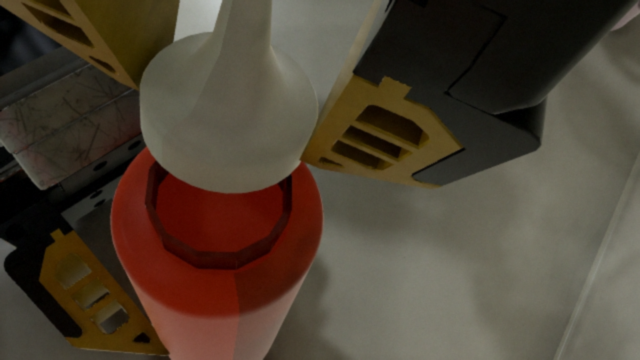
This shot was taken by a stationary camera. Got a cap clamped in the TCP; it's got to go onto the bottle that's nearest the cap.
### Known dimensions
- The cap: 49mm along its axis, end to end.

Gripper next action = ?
Tilt the cap's upper end 4.8 degrees left and 7.7 degrees toward the camera, pivoting on its bottom. Shift the cap 1 mm left and 16 mm toward the camera. Then push it straight on.
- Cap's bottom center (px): [227, 125]
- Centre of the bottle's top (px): [221, 188]
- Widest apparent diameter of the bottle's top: 148 px
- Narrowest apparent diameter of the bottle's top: 132 px
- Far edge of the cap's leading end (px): [228, 65]
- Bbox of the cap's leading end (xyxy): [140, 65, 307, 195]
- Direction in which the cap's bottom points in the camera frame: [-0.24, 0.55, 0.80]
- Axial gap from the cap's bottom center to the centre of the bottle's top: 3 mm
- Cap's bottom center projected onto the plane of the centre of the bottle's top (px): [227, 131]
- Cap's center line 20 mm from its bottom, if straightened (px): [229, 75]
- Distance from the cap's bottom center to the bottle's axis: 16 mm
